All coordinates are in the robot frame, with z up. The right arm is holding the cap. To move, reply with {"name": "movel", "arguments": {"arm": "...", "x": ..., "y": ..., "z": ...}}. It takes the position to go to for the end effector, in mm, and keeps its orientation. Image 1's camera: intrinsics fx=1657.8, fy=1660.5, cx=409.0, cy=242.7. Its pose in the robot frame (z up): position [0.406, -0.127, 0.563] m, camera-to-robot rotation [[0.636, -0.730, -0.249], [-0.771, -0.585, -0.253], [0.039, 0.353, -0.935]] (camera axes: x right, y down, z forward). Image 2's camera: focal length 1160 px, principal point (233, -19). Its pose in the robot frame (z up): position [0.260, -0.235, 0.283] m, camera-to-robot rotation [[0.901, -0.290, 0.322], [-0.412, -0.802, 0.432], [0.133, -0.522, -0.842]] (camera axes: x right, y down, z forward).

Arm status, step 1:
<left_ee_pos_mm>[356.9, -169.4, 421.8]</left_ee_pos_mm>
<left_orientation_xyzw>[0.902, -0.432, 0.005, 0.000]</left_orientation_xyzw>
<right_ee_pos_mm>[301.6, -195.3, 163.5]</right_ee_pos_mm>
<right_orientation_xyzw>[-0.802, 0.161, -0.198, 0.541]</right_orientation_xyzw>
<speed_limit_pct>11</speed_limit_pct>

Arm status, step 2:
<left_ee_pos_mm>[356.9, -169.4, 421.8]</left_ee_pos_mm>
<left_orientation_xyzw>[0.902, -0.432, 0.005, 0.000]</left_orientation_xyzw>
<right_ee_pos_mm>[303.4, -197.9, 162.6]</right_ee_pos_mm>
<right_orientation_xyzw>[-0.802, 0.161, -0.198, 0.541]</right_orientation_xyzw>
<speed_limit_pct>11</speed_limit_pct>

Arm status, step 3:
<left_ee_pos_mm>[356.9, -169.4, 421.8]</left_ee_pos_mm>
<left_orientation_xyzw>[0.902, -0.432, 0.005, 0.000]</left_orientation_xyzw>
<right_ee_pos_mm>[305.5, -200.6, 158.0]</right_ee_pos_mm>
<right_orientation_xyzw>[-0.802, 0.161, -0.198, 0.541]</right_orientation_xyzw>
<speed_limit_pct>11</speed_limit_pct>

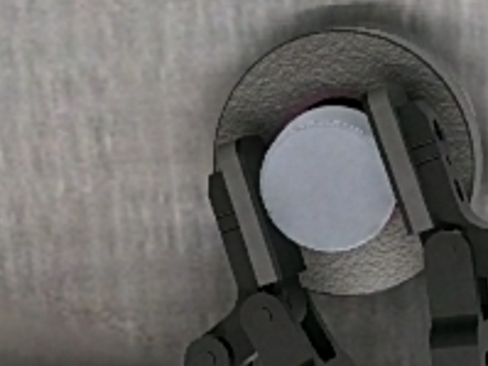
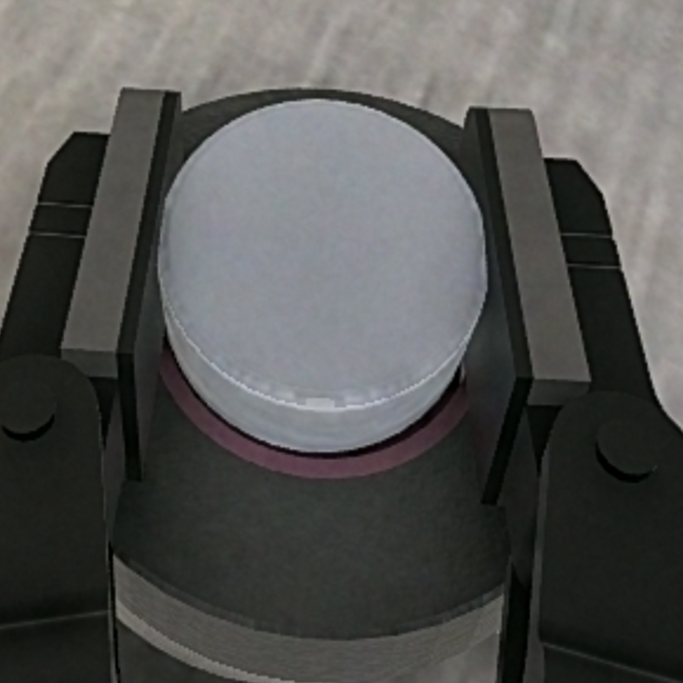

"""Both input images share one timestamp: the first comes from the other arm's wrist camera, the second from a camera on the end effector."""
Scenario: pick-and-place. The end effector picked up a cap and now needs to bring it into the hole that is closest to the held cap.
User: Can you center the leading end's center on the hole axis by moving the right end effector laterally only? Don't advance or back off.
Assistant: {"name": "movel", "arguments": {"arm": "right", "x": 306.3, "y": -200.4, "z": 157.9}}
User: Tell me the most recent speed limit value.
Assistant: 11%
